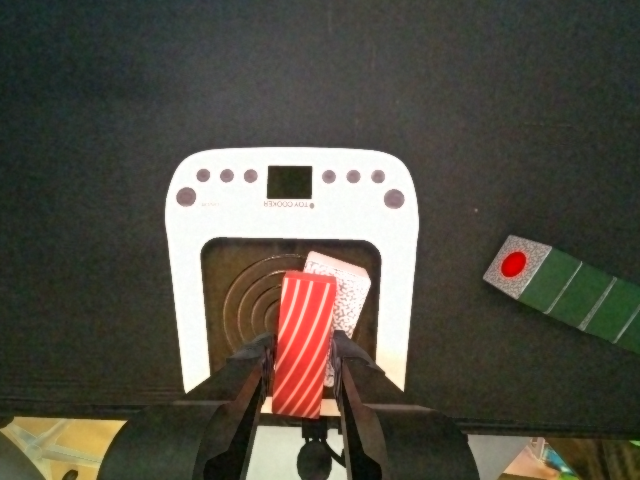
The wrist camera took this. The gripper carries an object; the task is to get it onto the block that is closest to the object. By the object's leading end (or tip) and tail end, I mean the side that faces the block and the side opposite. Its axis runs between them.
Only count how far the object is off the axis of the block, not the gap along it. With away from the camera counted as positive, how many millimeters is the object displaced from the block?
2 mm
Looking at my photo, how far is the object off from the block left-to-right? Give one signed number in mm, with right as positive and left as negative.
-8 mm
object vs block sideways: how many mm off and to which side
8 mm, left
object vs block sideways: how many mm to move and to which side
8 mm, right
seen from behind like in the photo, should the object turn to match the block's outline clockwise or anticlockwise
clockwise
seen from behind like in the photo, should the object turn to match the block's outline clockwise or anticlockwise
clockwise
